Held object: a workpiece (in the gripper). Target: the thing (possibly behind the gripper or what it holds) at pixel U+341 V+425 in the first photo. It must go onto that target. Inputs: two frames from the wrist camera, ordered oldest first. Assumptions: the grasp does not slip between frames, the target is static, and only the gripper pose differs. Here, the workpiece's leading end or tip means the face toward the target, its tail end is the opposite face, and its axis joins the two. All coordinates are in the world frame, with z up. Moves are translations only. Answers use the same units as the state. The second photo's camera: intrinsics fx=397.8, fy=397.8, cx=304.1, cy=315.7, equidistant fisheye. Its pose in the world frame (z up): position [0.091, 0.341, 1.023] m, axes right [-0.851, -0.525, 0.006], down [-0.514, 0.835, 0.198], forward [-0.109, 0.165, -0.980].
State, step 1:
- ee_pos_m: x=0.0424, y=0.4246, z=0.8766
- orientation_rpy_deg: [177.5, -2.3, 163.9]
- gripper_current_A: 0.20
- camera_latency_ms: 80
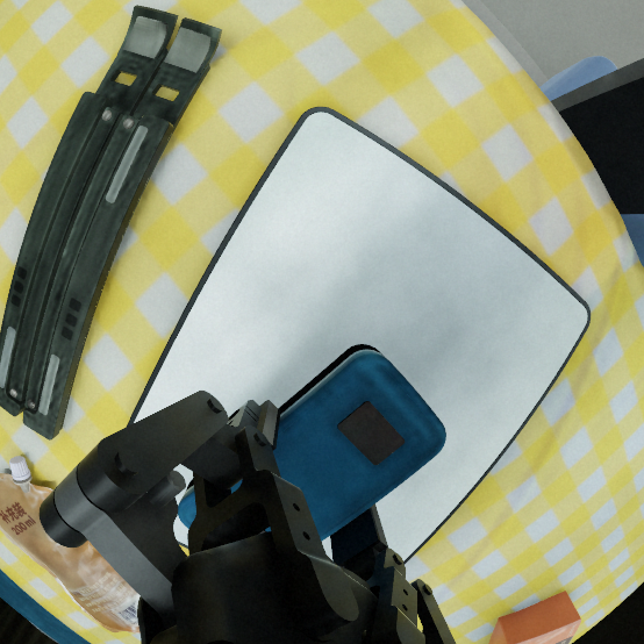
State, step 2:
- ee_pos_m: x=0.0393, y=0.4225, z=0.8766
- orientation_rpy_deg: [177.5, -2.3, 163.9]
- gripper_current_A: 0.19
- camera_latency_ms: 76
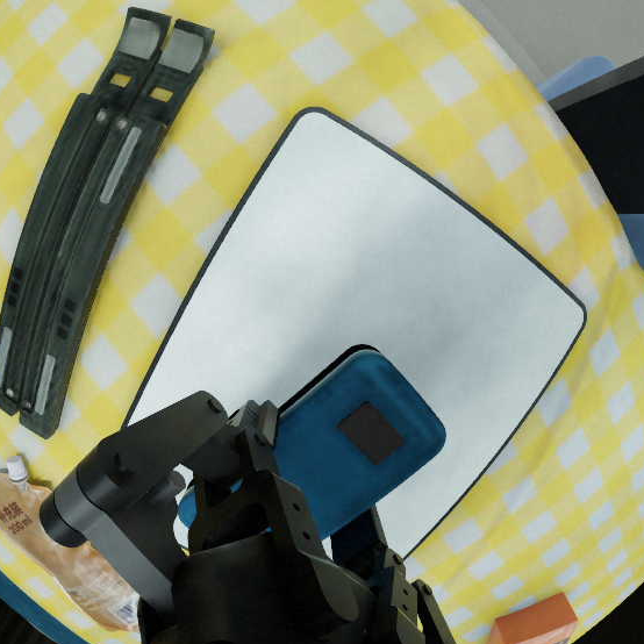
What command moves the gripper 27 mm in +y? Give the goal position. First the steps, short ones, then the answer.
Now at x=0.0393, y=0.4225, z=0.8766
Move by x=0.0000, y=0.0270, z=0.0000
x: 0.0393 + 0.0000 = 0.0393
y: 0.4225 + 0.0270 = 0.4495
z: 0.8766 + 0.0000 = 0.8766
So: x=0.0393, y=0.4495, z=0.8766
